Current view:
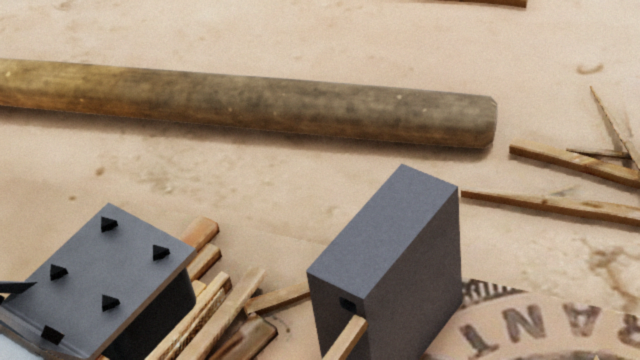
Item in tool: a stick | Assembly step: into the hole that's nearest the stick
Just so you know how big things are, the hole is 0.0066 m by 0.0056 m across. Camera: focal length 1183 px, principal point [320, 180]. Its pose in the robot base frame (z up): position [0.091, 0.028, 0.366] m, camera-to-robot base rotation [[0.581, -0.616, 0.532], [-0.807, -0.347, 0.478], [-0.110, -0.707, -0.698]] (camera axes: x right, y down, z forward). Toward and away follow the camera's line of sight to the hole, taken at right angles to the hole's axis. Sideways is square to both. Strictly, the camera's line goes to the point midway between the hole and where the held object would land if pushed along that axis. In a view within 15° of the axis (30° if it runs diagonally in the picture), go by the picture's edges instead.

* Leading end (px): [361, 320]
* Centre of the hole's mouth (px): [348, 305]
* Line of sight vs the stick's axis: 73°
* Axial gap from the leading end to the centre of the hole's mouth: 2.3 mm
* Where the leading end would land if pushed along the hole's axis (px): [365, 315]

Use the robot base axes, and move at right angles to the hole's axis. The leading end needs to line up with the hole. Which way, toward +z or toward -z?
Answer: +z

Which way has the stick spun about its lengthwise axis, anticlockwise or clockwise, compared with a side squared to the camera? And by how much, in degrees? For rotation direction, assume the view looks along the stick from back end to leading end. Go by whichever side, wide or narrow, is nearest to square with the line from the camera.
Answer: Anticlockwise, 35°

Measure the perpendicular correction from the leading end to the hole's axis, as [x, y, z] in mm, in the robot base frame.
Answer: [0.0, 6.7, 0.8]

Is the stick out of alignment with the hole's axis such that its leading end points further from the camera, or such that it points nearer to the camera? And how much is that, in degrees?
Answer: Nearer, 11°

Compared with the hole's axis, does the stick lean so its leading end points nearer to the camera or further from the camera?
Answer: Nearer

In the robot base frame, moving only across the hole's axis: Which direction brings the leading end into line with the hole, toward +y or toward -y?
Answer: +y

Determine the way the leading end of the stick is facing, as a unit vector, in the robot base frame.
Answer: [0.98, -0.02, 0.21]

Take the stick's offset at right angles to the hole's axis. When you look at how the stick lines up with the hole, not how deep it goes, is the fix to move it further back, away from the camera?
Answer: Yes

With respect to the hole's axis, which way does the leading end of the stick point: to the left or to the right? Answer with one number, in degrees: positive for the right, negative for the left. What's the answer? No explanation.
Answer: -5

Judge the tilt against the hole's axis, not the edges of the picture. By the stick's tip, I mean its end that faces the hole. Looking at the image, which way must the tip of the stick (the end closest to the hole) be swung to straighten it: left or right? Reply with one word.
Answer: right

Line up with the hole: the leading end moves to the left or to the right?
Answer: Left

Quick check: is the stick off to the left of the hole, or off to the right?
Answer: It's off to the right.
